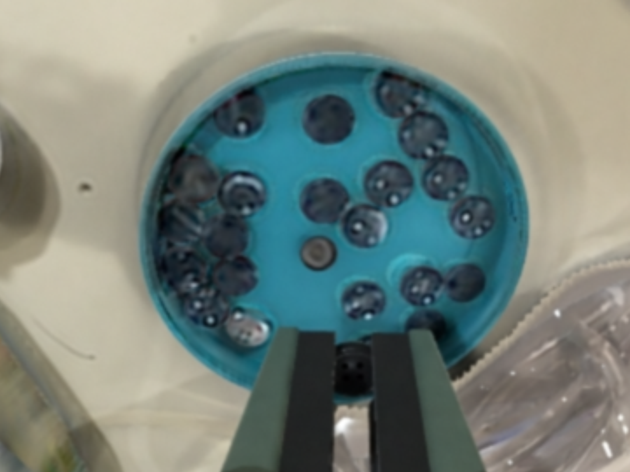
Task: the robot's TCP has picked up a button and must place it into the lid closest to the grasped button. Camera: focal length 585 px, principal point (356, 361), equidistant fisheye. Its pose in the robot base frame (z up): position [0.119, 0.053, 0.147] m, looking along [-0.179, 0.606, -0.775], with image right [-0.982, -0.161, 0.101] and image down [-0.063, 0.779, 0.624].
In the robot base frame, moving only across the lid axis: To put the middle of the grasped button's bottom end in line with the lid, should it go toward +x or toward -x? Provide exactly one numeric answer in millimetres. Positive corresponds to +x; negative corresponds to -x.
1

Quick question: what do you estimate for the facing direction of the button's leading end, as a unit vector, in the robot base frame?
[-0.11, 0.06, -0.99]

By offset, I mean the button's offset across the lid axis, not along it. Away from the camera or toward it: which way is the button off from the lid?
away

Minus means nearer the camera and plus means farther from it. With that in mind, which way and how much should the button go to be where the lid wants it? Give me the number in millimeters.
-7 mm

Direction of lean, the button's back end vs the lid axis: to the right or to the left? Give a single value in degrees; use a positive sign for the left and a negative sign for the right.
5.0

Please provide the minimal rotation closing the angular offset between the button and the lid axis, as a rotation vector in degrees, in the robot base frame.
[-4, -6, 0]
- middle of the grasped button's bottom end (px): (352, 364)
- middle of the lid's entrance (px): (337, 257)
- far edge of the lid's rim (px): (359, 399)
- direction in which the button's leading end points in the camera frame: [0.00, -0.56, 0.83]
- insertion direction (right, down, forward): [-0.10, -0.62, 0.77]
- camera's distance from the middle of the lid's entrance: 14.9 cm
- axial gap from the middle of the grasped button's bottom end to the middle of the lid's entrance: 35 mm
